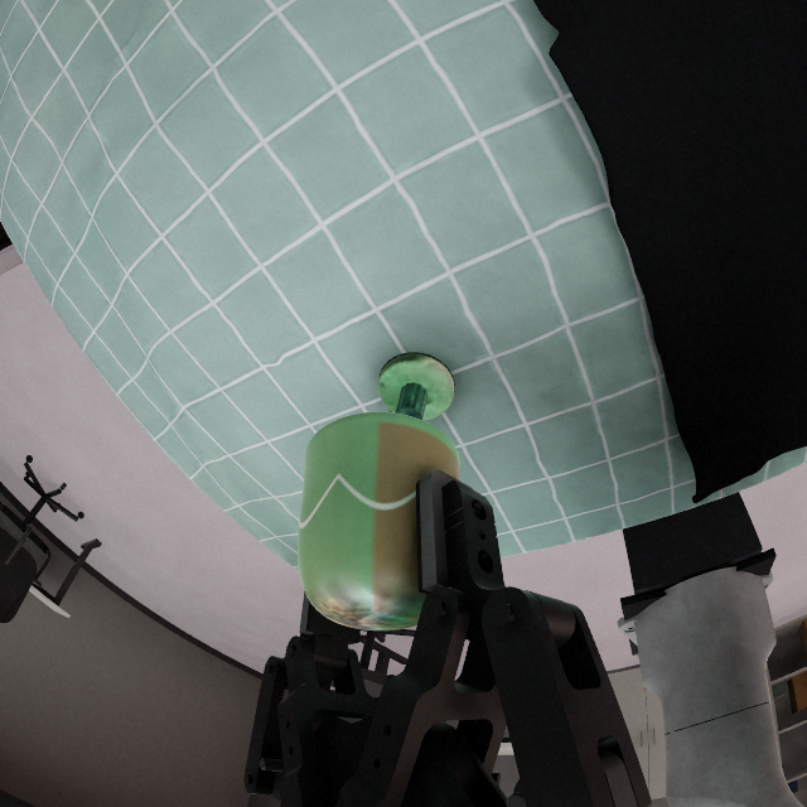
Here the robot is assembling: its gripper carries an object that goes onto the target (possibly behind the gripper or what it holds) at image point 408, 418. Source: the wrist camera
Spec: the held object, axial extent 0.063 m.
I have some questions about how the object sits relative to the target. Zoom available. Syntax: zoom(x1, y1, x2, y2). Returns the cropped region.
zoom(240, 350, 510, 620)
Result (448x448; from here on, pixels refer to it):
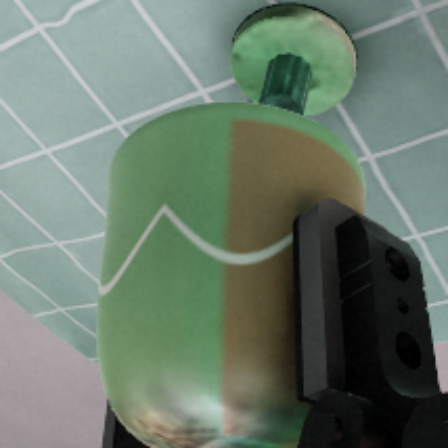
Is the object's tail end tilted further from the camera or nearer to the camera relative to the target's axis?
Further
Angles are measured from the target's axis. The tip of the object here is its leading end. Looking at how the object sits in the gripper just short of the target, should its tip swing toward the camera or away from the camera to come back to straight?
Its tip should swing 3° away from the camera.
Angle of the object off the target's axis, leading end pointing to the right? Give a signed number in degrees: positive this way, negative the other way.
-10
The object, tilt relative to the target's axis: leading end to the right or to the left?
Left
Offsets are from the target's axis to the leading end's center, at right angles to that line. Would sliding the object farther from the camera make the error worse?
No
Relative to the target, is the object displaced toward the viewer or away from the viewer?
Toward the viewer
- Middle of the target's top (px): [279, 113]
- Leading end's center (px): [236, 191]
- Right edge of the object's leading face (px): [359, 204]
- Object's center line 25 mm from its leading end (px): [233, 282]
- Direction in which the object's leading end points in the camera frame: [-0.01, -0.68, 0.73]
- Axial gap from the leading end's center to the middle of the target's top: 34.8 mm
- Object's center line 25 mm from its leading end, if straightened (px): [213, 276]
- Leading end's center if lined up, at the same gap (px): [257, 206]
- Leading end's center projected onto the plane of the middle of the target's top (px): [261, 99]
